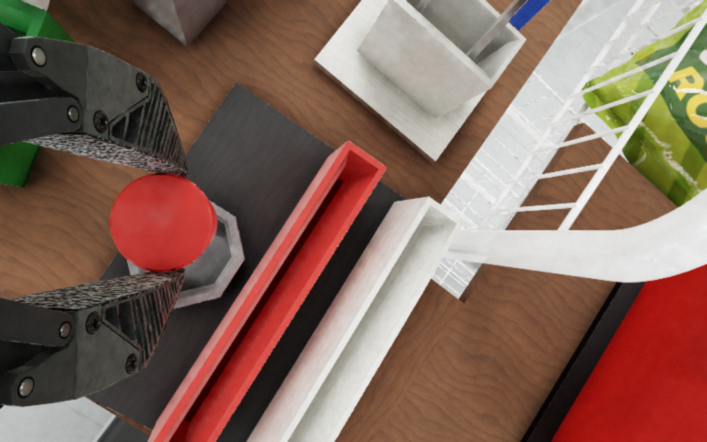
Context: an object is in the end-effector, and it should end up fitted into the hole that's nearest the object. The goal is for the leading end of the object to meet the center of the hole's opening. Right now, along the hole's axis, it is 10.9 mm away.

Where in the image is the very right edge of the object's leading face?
[217, 222]
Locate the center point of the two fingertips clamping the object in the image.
[178, 222]
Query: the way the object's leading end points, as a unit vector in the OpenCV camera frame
[-0.10, 0.01, 0.99]
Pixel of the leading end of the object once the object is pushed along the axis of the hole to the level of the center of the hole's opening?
[185, 222]
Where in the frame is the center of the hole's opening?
[185, 249]
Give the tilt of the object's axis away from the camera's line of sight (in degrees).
14°
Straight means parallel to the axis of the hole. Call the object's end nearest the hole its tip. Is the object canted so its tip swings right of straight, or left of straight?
Right
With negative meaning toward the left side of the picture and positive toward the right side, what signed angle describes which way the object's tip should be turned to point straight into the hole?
-7°
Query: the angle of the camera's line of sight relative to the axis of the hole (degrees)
7°
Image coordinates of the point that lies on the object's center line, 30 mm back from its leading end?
[164, 222]
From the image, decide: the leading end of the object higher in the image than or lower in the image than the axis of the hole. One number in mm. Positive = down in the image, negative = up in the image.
-13
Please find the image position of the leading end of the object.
[182, 222]
